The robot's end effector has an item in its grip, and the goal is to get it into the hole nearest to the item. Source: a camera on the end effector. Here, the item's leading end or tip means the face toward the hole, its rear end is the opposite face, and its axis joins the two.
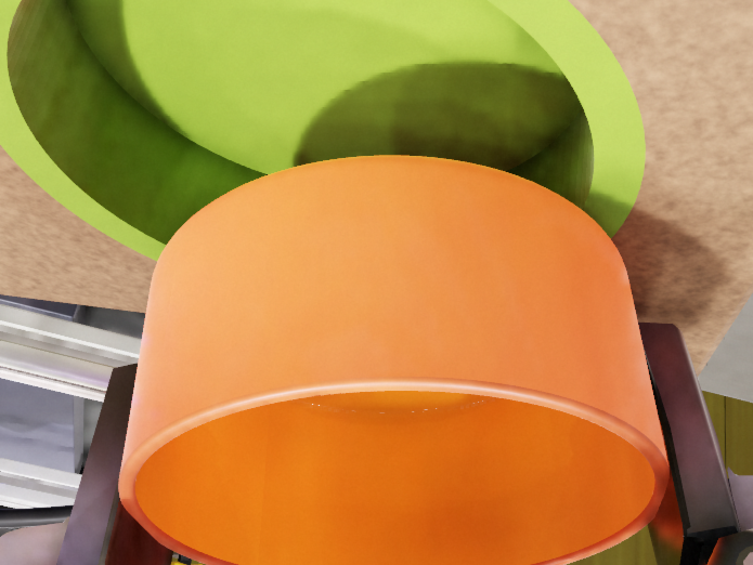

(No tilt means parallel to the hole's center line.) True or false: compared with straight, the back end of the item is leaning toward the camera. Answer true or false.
true
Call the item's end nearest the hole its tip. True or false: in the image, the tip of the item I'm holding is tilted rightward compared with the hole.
False
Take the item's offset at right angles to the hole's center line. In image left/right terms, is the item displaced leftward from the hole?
No
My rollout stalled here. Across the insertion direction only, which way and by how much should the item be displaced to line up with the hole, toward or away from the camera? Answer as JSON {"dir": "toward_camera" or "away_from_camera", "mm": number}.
{"dir": "toward_camera", "mm": 23.9}
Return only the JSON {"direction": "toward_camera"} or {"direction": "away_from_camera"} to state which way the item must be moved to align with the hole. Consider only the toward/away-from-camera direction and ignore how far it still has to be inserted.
{"direction": "toward_camera"}
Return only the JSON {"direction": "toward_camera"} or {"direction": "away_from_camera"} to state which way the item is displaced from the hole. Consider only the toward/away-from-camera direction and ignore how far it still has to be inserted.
{"direction": "away_from_camera"}
